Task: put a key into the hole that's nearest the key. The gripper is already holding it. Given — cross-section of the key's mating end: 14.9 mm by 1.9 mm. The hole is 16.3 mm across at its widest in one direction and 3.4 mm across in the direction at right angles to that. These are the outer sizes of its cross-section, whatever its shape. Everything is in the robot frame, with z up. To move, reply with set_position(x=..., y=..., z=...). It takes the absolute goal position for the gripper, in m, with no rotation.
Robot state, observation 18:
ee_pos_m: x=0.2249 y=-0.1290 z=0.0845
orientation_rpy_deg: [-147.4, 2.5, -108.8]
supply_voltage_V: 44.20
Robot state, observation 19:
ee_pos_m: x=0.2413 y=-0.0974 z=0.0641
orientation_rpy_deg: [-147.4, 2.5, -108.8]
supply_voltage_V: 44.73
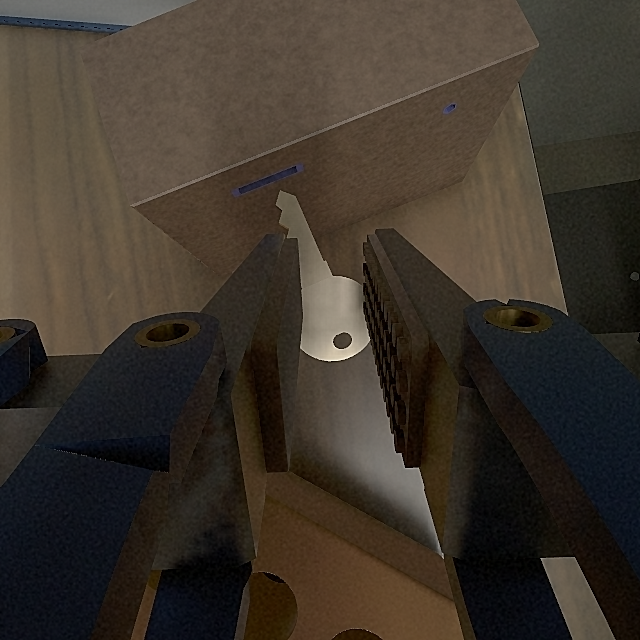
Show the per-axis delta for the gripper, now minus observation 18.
x=0.0164 y=0.0316 z=-0.0204
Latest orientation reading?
[-147.4, 2.5, -108.8]
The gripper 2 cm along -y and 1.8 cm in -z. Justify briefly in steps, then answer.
Now at x=0.2413 y=-0.0974 z=0.0641
Move by x=0.0000 y=-0.0200 z=-0.0180
x: 0.2413 + 0.0000 = 0.2413
y: -0.0974 - 0.0200 = -0.1174
z: 0.0641 - 0.0180 = 0.0461
Answer: set_position(x=0.2413, y=-0.1174, z=0.0461)
